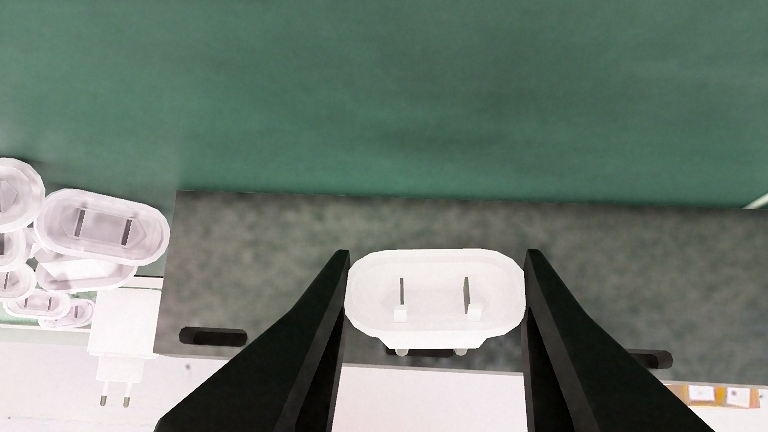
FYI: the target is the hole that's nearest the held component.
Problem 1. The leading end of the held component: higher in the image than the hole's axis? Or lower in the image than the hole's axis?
Lower
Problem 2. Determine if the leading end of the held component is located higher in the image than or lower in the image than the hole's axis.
Lower
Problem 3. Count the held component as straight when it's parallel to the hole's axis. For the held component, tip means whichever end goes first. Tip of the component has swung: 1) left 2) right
1
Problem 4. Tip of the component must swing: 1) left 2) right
2
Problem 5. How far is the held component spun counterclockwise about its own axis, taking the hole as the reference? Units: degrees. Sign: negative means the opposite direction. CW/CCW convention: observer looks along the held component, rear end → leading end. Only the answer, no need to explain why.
4
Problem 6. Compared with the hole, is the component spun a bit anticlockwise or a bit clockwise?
anticlockwise
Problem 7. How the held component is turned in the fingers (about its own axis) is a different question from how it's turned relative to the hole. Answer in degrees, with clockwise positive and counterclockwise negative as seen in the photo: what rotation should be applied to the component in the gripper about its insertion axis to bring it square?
+4°
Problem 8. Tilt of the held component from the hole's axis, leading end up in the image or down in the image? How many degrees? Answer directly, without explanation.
Down, 19 deg
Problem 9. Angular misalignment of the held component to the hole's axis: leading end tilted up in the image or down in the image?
Down
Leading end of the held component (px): (431, 351)
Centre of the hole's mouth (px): (418, 347)
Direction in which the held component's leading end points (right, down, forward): [0.03, 0.58, 0.82]
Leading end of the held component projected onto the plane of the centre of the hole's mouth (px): (431, 355)
